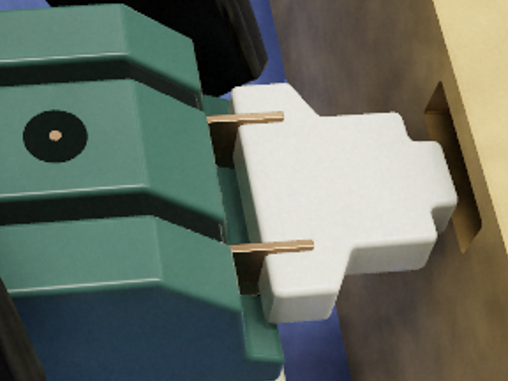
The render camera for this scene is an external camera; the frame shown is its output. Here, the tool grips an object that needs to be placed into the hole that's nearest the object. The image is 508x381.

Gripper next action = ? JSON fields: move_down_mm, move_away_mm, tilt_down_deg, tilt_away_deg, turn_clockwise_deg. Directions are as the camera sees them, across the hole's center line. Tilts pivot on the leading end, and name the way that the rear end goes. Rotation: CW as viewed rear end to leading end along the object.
{"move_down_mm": -2.6, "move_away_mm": -2.1, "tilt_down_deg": 1, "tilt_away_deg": 0, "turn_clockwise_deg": 7}

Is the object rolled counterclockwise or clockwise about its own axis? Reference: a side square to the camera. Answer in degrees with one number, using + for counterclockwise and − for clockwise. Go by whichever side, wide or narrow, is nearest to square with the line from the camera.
+32
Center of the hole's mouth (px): (451, 166)
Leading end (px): (443, 186)
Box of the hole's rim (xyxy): [422, 78, 483, 255]
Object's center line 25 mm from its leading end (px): (254, 200)
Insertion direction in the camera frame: [0.99, -0.08, 0.09]

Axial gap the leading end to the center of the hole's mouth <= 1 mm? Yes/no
Yes
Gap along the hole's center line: 1 mm
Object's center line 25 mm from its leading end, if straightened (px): (255, 203)
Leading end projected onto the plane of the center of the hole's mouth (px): (447, 186)
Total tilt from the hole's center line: 1°
